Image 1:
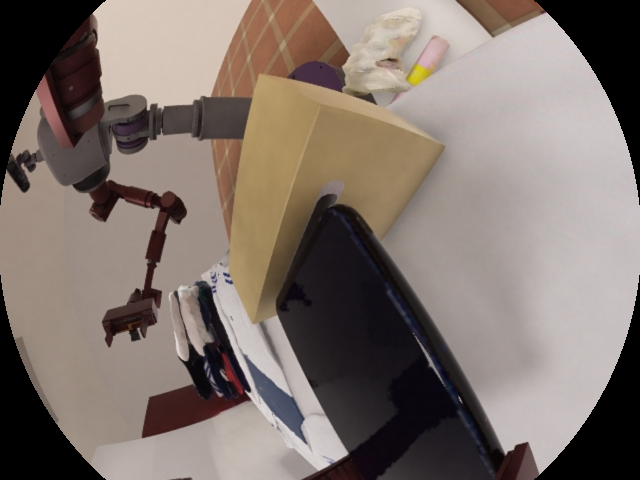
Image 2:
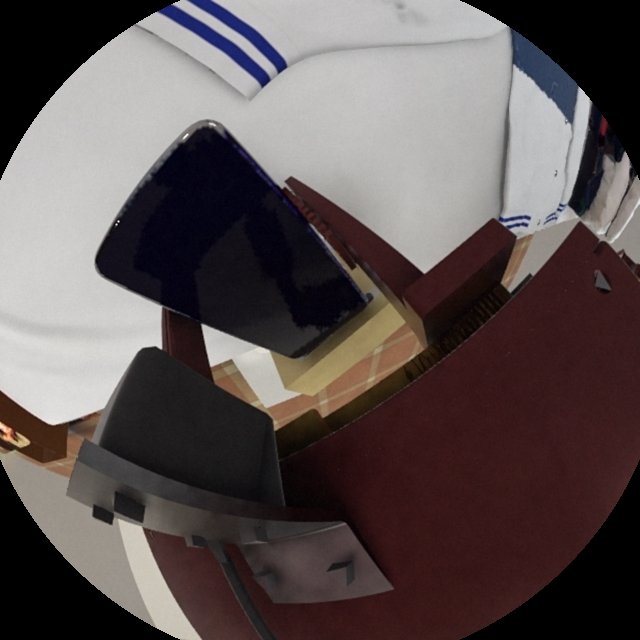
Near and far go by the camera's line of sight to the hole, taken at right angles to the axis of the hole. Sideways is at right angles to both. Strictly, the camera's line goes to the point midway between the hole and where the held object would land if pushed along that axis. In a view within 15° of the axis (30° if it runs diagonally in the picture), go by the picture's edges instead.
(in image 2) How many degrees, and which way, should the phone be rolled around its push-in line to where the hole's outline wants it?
2° counterclockwise.

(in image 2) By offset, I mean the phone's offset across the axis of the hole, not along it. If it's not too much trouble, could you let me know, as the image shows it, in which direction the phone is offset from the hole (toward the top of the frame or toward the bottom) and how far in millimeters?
Toward the bottom of the frame, 5.8 mm

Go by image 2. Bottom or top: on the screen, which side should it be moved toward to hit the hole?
top

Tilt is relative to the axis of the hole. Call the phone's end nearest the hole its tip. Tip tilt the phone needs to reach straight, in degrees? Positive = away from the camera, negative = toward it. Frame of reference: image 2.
-6°
